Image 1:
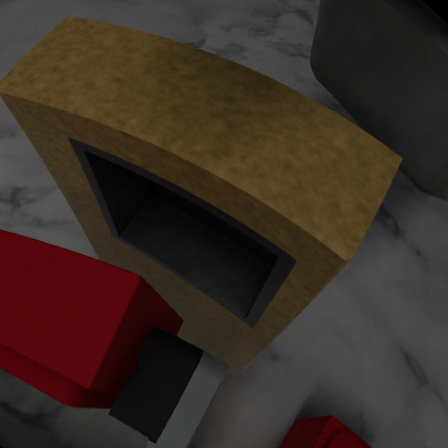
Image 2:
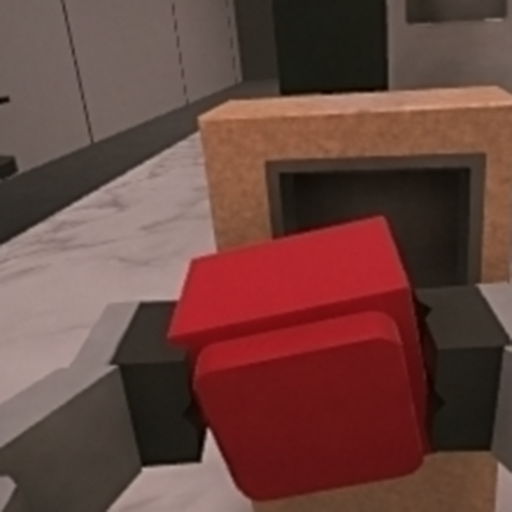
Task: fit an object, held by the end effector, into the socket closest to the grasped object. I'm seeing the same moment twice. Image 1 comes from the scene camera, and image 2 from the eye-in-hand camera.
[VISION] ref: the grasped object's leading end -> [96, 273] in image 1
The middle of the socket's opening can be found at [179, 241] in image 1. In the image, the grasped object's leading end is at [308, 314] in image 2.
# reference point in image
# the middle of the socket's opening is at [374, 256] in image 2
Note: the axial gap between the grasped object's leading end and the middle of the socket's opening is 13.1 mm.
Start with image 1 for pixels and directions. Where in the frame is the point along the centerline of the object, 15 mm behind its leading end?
[65, 340]
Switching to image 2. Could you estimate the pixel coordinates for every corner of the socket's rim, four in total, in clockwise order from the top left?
[278, 172], [471, 166], [465, 336], [292, 333]
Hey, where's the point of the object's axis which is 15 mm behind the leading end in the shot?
[312, 378]
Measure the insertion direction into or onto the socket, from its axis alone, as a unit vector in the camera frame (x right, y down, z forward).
[0.15, -0.34, 0.93]
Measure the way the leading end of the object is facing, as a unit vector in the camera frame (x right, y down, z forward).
[-0.03, -0.45, 0.89]
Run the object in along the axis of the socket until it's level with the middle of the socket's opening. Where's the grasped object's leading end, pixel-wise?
[317, 279]
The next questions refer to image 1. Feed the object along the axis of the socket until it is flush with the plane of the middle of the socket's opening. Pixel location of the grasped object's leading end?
[132, 224]
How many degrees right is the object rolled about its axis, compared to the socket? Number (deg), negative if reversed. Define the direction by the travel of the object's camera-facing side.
-9
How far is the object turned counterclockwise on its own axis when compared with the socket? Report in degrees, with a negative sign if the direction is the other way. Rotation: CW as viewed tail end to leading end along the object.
+9
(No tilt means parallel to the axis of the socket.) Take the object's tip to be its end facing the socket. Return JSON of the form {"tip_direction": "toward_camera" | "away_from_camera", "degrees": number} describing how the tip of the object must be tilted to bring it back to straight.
{"tip_direction": "away_from_camera", "degrees": 4}
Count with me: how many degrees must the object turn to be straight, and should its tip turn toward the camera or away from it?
4 degrees, away from the camera.
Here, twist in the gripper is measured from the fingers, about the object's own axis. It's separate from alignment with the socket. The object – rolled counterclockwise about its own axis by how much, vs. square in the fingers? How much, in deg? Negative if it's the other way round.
+11
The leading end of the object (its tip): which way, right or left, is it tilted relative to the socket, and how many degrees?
Left, 11°
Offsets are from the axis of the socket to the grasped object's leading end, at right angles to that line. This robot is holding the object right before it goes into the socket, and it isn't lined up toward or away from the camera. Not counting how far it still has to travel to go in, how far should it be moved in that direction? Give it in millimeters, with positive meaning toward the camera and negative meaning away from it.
+8.1 mm
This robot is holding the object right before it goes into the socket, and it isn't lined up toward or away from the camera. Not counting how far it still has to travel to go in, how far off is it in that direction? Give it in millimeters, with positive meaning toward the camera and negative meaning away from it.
-8.1 mm
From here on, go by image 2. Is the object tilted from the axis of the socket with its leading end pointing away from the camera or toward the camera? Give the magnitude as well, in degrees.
6° toward
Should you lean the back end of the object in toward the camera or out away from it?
toward
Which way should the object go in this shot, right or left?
It should go right.
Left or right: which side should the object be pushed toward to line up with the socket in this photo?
right
